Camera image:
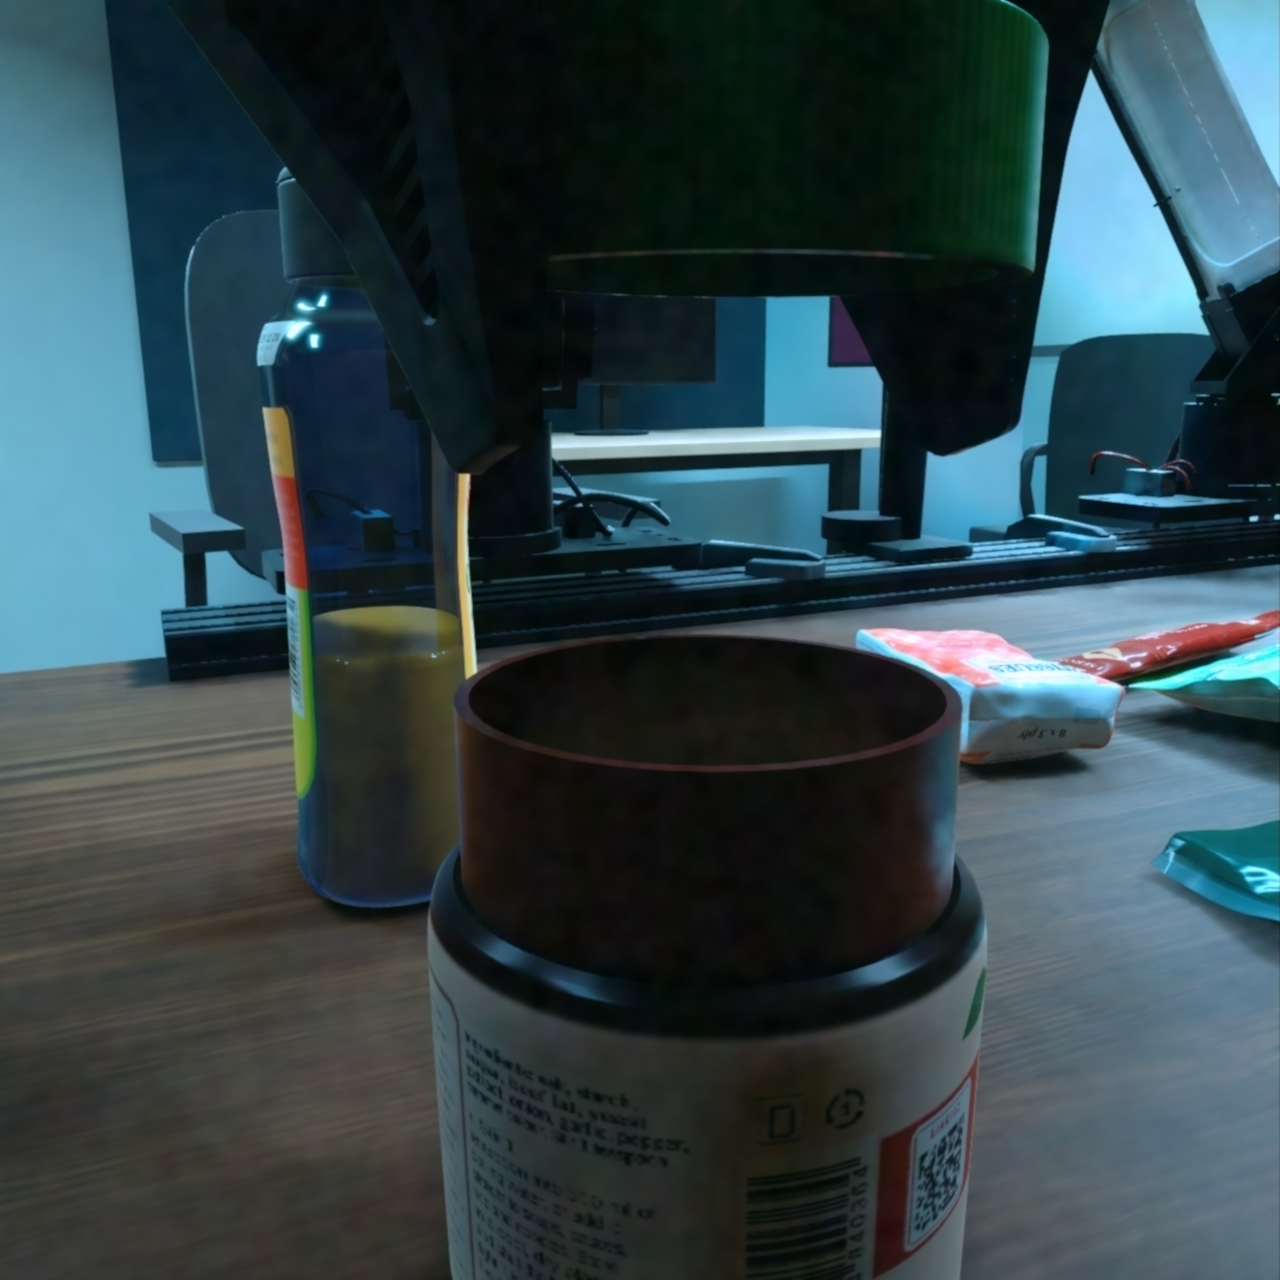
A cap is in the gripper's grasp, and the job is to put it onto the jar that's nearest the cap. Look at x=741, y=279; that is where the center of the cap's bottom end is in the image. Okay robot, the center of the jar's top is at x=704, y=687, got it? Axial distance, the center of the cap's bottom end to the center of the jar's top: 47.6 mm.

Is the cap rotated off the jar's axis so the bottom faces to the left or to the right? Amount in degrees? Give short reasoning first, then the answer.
Bottom at x=741, y=279
20 mm back along its center line: x=746, y=102
If it were straight, that would be at x=743, y=103
The difference has a component of 2.7 px to the right
At about 8.49 px/mm, that's 2.7 / 8.49 = 0.3 mm
Its upper end leans asin(0.3 / 20) = 1° that way, so its bottom points to the left
Final answer: Left, 1°
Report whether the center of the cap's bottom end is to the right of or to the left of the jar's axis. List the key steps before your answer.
Bottom at x=741, y=279, jar at x=704, y=687
Gap along the axis ≈ 47.6 mm
Pushed straight on, it lands at x=737, y=657
Its miss has a component of 32.6 px to the right
Scale that way ≈ 8.0 px/mm
Offset = 32.6 / 8.0 = 4.1 mm
Final answer: Right
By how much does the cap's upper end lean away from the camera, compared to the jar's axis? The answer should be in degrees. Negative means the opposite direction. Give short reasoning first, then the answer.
If it were straight, the cap would be seen about 95° from end-on
It's seen about 95° from end-on
Its upper end leans 95 - 95 = 0°
Final answer: 0
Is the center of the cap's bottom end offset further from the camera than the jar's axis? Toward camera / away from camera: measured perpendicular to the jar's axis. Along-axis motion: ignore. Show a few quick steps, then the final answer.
Bottom at x=741, y=279, jar at x=704, y=687
Gap along the axis ≈ 47.6 mm
Pushed straight on, it lands at x=737, y=657
Its miss has a component of 30.5 px further from the camera
Scale that way ≈ 2.0 px/mm
Offset = 30.5 / 2.0 = 15.2 mm
Final answer: Yes
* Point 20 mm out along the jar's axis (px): x=704, y=519
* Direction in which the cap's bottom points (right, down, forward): [-0.01, 0.97, 0.23]
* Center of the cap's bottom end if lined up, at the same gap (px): x=706, y=267
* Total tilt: 1°
